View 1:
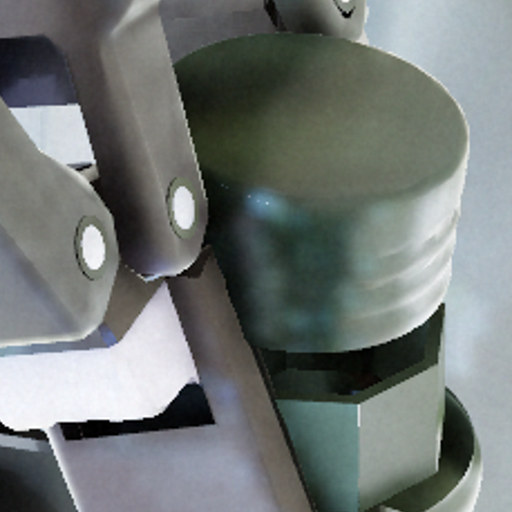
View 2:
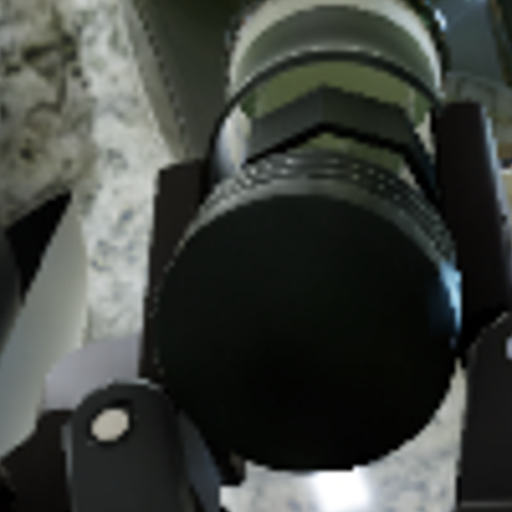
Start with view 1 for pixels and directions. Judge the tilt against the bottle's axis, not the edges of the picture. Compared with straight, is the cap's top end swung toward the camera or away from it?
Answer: The top end is swung away from the camera.

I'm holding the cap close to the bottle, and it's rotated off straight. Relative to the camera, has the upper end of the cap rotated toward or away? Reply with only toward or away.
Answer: away

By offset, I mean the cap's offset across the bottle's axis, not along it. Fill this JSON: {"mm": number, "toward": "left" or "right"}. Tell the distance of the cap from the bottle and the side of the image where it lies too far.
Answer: {"mm": 3, "toward": "left"}

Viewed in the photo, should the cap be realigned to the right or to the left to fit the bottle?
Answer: Right

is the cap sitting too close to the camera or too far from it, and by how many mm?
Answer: too far from the camera, 4 mm

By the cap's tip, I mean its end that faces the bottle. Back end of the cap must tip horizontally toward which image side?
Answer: Left

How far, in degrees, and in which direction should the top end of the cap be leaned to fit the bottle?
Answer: 6° to the left

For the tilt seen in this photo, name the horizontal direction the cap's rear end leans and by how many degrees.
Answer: Right, 6°
